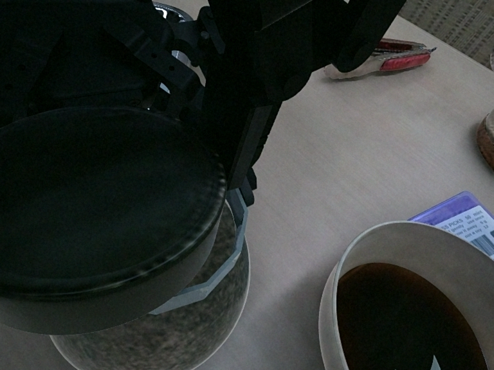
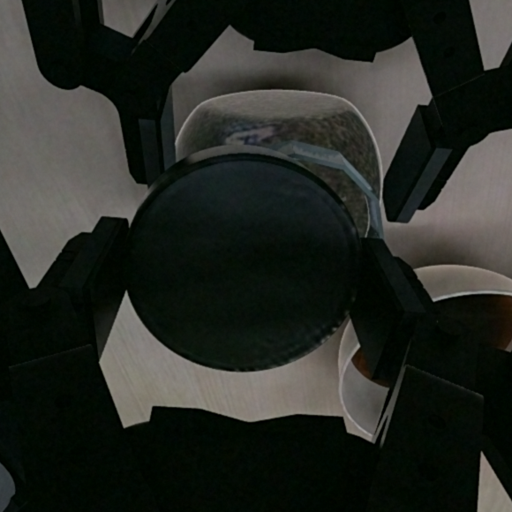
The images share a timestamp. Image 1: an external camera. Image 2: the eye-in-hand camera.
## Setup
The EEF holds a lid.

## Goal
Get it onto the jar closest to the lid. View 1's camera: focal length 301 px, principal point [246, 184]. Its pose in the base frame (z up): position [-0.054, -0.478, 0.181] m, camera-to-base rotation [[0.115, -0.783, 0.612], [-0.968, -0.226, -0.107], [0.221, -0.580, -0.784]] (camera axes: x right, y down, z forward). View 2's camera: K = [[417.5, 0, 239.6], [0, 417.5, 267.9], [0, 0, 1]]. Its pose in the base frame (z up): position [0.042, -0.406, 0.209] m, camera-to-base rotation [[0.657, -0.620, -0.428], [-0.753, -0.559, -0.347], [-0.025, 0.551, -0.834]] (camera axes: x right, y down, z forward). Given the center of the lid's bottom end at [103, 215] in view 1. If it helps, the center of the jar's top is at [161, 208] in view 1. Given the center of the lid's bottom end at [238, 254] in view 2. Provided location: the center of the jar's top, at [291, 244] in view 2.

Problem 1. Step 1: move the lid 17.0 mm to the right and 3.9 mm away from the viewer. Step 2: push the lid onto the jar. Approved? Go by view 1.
Not yet. Swing the lid's tail end 9° toward the viewer, pivoting on its leading end. Then make that move, and guide it straight on.
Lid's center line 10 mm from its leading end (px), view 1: [97, 192]
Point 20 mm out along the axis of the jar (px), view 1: [160, 173]
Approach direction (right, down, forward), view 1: [-0.22, 0.58, 0.78]
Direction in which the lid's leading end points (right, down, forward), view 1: [-0.16, 0.70, 0.70]
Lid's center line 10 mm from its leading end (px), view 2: [238, 267]
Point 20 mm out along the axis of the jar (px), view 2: [296, 279]
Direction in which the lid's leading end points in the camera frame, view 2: [-0.01, -0.42, 0.91]
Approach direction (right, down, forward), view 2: [0.02, -0.55, 0.83]
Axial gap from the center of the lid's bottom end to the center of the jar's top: 7.8 mm
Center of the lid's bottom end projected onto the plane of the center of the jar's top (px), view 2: [238, 241]
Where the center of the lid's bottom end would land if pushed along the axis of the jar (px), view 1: [107, 227]
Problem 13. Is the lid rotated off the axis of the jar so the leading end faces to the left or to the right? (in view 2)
Left
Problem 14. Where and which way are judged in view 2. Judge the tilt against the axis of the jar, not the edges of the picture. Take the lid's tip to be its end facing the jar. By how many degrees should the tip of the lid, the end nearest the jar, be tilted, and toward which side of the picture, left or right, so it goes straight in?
3° to the right
